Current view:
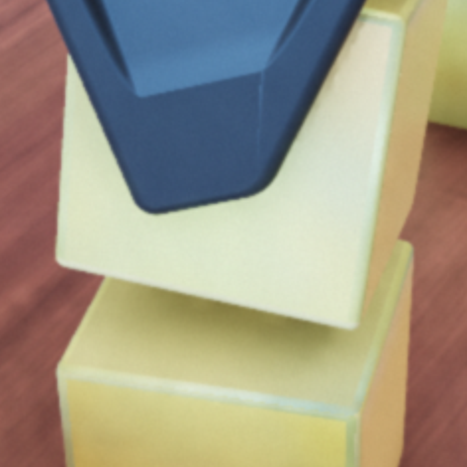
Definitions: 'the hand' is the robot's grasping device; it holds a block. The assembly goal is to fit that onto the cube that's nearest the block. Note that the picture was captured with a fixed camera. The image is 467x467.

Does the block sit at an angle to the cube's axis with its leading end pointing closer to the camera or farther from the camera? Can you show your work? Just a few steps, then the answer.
Leading end at [244, 234]
10 mm back along its center line: [256, 139]
If it were straight, that would be at [243, 147]
The difference has a component of 9.3 px farther from the camera
At about 5.67 px/mm, that's 9.3 / 5.67 = 1.6 mm
Its rear end leans asin(1.6 / 10) = 9° that way, so its leading end points closer to the camera
=> closer
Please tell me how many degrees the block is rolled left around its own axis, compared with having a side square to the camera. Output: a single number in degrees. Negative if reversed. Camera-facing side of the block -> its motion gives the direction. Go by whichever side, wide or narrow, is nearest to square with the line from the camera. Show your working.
Across its leading end, its midline runs from [103, 204] to [388, 265]
Square to the camera, that would run from [97, 215] to [390, 253]
So it's rolled about 11° left
=> 11
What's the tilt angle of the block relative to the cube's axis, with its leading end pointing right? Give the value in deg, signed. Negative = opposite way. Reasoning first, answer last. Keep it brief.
Leading end at [244, 234]
10 mm back along its center line: [256, 139]
If it were straight, that would be at [243, 147]
The difference has a component of 13.4 px right
At about 10.62 px/mm, that's 13.4 / 10.62 = 1.3 mm
Its rear end leans asin(1.3 / 10) = 7° that way, so its leading end points left
=> -7
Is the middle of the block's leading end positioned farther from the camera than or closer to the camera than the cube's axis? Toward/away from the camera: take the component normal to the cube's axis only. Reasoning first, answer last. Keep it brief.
Leading end at [244, 234], cube at [243, 299]
Gap along the axis ≈ 6.0 mm
Pushed straight on, it lands at [245, 284]
Its miss has a component of 15.7 px farther from the camera
Scale that way ≈ 6.05 px/mm
Offset = 15.7 / 6.05 = 2.6 mm
=> farther
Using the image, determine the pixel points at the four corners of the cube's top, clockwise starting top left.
[140, 199], [417, 237], [363, 416], [50, 369]
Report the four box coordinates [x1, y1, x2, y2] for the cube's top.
[50, 199, 417, 416]
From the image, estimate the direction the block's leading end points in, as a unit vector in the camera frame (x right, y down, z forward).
[-0.14, 0.86, 0.49]
